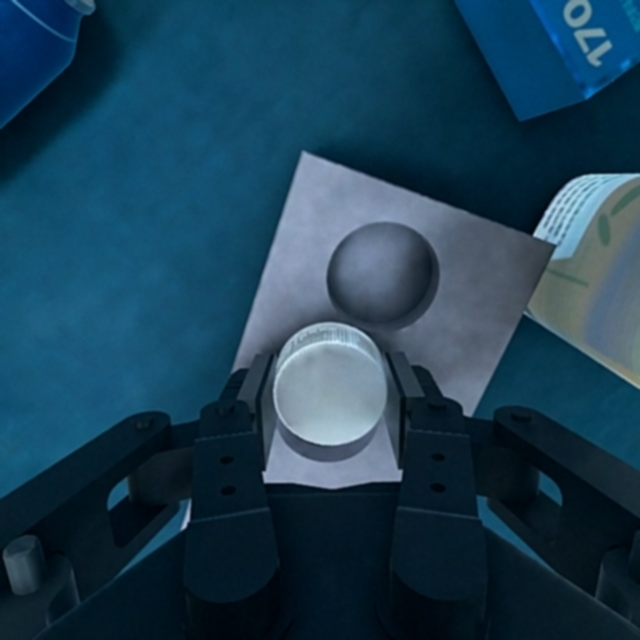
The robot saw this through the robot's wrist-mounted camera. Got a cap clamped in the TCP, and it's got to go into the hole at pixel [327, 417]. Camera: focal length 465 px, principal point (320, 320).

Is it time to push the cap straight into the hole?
Not yet. Move the cap 1.3 mm to the left and 19.5 mm away from the viewer. Then slide it straight in.
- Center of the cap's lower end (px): (330, 373)
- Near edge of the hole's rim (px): (326, 369)
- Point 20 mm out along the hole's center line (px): (328, 448)
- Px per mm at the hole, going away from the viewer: 2.5
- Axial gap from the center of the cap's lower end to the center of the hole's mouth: 4.9 mm
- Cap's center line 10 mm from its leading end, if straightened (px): (330, 386)
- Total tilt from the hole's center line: 1°
